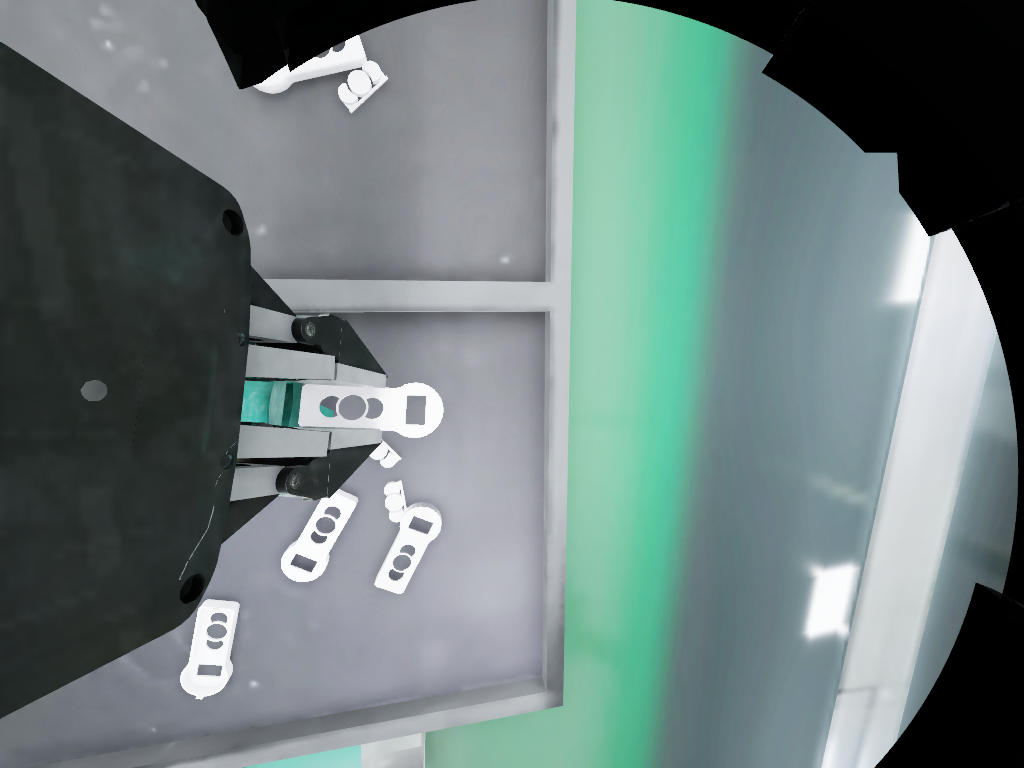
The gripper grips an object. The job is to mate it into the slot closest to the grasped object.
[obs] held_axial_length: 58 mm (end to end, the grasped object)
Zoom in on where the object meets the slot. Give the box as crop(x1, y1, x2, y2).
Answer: crop(250, 290, 470, 510)
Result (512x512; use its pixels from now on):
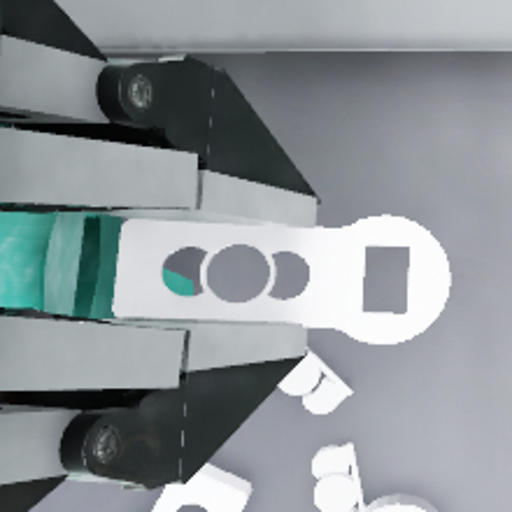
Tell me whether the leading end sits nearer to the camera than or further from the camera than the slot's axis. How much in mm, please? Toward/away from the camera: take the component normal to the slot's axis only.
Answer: 6 mm further
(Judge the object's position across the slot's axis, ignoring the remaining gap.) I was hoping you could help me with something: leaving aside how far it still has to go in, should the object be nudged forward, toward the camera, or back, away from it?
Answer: forward
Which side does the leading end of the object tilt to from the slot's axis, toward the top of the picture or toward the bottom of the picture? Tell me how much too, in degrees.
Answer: 0 deg
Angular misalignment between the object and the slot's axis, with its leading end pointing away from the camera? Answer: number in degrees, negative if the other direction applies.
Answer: -6
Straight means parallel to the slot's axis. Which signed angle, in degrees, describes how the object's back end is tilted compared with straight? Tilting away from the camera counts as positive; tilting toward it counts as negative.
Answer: +6°
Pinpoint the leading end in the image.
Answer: (122, 270)
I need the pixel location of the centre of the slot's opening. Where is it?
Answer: (88, 270)
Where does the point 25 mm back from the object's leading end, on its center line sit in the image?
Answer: (270, 276)
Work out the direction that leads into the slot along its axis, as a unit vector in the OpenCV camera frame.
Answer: [-0.98, -0.06, -0.17]
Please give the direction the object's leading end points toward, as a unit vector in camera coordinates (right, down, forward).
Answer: [-0.96, -0.06, -0.26]
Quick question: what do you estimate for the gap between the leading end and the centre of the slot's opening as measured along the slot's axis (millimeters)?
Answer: 3
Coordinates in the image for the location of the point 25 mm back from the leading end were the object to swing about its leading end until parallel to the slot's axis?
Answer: (267, 277)
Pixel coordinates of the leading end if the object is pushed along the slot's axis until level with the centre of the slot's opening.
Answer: (103, 269)
